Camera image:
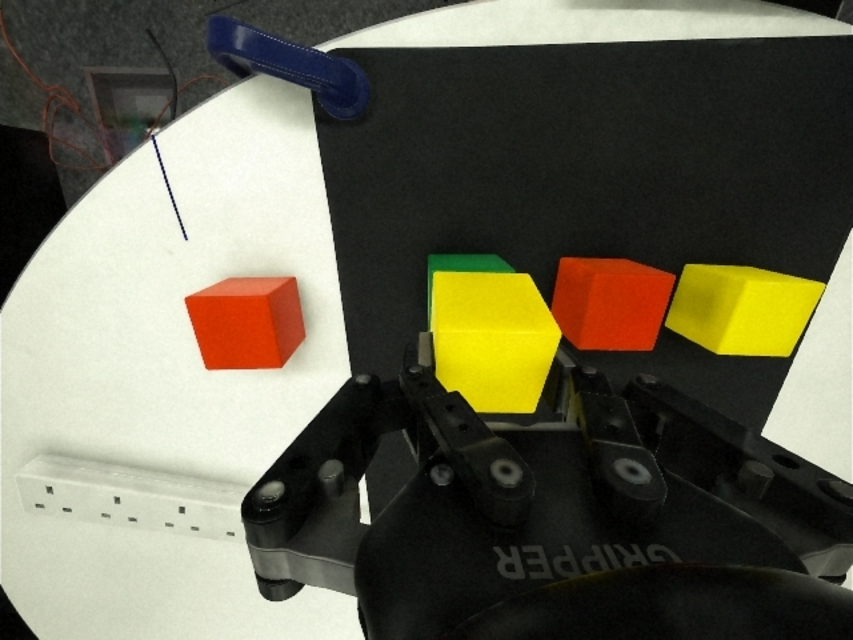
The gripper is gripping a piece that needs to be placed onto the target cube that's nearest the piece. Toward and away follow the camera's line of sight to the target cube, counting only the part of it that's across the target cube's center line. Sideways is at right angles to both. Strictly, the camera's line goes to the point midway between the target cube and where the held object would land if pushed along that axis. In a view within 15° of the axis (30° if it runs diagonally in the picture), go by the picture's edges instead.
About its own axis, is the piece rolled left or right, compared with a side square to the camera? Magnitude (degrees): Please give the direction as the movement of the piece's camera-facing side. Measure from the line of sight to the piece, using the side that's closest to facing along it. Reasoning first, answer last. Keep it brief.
Across its leading end, its midline runs from (431, 310) to (520, 312)
Square to the camera, that would run from (433, 321) to (520, 300)
So it's rolled about 18° right
Answer: right, 18 deg
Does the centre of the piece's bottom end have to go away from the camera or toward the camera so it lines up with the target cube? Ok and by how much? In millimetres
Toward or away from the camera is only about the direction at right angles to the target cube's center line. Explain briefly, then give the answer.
Leading end at (475, 311), target cube at (471, 310)
Gap along the axis ≈ 13.6 mm
Pushed straight on, it lands at (472, 303)
Its miss has a component of 5.9 px toward the camera
Scale that way ≈ 1.56 px/mm
Offset = 5.9 / 1.56 = 3.8 mm
Answer: away, 3.8 mm
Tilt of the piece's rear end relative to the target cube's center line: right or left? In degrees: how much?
left, 7 deg
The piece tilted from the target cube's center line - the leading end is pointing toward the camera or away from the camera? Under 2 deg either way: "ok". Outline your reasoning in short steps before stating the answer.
Leading end at (475, 311)
30 mm back along its center line: (484, 346)
If it were straight, that would be at (486, 333)
The difference has a component of 12.4 px away from the camera
At about 1.89 px/mm, that's 12.4 / 1.89 = 6.6 mm
Its rear end leans asin(6.6 / 30) = 13° that way, so its leading end points toward the camera
Answer: toward
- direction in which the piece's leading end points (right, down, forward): [-0.01, -0.59, 0.81]
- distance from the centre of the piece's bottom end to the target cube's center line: 4.4 mm
